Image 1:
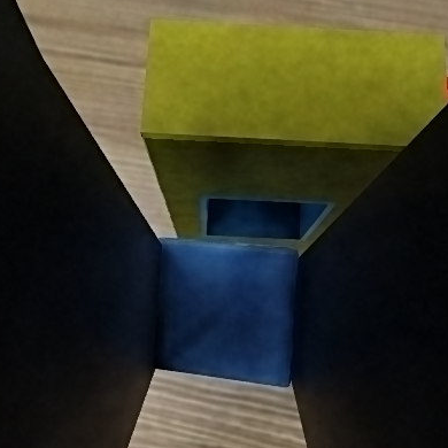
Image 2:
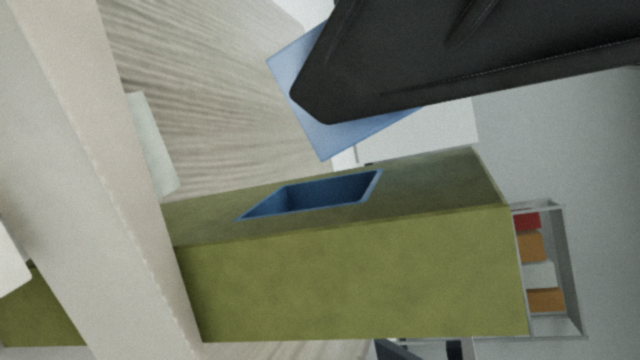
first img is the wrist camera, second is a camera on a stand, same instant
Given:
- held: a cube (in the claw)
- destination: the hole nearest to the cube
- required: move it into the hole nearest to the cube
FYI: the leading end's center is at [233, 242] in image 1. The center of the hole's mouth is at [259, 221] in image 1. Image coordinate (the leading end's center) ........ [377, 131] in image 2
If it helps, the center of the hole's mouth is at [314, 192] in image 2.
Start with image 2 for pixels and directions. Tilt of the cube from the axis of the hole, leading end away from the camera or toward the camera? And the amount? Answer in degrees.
toward, 6 degrees

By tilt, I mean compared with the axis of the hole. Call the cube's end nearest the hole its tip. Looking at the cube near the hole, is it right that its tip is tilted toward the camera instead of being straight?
Yes

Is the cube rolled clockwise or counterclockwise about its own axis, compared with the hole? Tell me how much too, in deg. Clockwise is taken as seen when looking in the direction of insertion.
counterclockwise, 8 degrees

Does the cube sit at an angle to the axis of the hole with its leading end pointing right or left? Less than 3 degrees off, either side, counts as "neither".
right

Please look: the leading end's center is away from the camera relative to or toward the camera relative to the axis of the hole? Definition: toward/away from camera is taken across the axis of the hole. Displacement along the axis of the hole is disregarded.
away

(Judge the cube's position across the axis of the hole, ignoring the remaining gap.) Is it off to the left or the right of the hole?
right

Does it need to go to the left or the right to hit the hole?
left
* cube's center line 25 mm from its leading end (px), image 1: [225, 345]
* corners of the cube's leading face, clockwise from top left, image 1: [152, 236], [300, 247], [295, 247], [188, 239]
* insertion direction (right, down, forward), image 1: [0.05, -0.98, 0.18]
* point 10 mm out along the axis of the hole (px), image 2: [306, 157]
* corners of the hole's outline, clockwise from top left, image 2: [237, 219], [284, 186], [379, 169], [359, 201]
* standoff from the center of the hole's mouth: 12.0 mm
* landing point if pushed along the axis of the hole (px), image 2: [386, 173]
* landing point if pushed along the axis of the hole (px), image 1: [235, 194]

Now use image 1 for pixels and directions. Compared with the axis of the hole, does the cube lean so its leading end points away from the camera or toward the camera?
toward

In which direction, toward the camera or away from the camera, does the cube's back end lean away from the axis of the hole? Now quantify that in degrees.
away, 16 degrees
